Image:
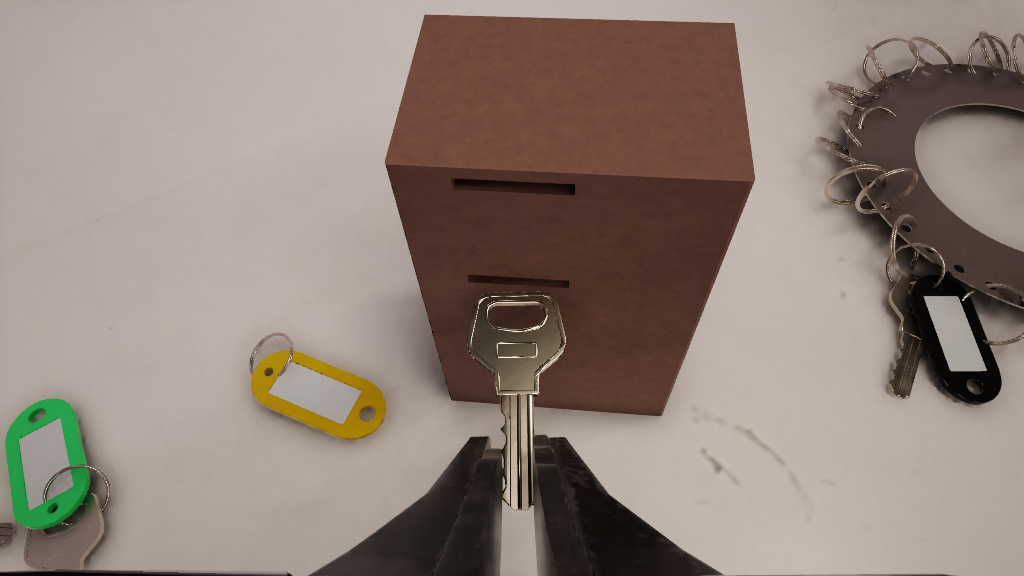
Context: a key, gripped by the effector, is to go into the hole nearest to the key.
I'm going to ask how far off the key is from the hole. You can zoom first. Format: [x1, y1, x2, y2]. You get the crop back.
[270, 206, 640, 576]
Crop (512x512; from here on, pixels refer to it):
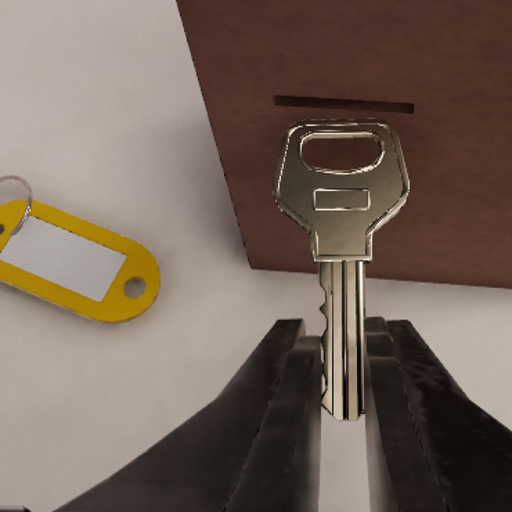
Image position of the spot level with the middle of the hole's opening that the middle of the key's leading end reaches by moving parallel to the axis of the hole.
(341, 109)
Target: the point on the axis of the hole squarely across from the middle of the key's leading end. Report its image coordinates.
(341, 115)
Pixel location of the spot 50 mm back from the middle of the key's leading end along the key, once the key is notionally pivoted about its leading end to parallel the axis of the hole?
(309, 401)
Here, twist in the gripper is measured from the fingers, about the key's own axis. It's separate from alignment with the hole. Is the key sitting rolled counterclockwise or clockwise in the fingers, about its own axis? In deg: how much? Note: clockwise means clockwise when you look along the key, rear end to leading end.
0°
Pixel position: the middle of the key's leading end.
(340, 120)
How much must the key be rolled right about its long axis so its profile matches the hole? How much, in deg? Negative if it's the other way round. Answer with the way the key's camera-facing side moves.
-1
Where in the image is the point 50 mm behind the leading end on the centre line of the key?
(343, 413)
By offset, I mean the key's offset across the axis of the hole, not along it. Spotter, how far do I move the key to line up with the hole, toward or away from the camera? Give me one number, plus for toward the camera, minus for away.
+1.7 mm
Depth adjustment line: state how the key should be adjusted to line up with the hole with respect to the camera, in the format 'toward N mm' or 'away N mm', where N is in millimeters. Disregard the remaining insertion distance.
toward 1.7 mm
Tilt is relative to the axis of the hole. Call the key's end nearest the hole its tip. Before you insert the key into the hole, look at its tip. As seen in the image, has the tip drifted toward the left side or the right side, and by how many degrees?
The left side, 6 degrees
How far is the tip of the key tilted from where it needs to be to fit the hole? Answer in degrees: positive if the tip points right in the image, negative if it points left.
-6°
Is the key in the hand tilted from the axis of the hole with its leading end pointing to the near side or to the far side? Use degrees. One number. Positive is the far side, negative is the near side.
-10
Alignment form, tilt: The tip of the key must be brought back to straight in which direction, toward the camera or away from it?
The tip must be brought back 10° away from the camera.
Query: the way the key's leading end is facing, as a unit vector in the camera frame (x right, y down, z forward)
[-0.01, -0.92, 0.39]
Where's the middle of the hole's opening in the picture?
(343, 104)
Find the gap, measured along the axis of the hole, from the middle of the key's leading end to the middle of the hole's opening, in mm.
2.4 mm
